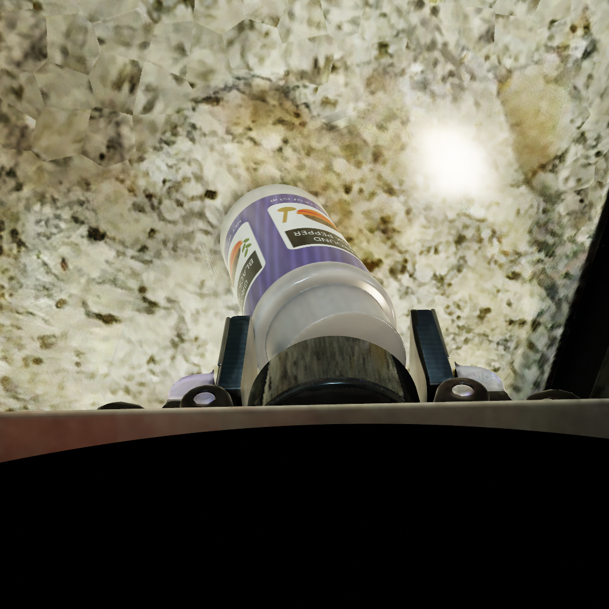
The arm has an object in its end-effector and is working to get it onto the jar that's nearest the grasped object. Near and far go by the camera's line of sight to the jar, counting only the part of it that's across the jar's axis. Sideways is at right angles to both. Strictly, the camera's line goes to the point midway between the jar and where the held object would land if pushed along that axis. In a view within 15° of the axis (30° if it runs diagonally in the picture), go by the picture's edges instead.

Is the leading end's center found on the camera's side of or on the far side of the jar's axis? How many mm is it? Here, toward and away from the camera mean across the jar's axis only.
Camera's side, 4 mm

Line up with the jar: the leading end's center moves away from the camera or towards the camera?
Away

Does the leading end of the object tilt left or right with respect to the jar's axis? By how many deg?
Right, 11°

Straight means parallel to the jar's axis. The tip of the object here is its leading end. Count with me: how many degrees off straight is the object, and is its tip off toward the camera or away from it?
8 degrees, away from the camera.

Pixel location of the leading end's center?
(333, 411)

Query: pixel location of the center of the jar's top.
(343, 371)

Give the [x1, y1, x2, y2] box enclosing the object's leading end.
[247, 335, 419, 480]

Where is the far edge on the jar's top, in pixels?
(364, 418)

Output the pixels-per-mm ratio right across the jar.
3.5

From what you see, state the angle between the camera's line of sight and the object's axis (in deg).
33°

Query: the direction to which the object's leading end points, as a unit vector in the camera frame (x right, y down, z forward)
[0.00, -0.41, 0.91]

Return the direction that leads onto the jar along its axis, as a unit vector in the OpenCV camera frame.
[-0.22, -0.45, 0.86]

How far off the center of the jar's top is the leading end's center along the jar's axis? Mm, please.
19 mm

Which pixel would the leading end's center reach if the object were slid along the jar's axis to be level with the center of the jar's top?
(315, 371)
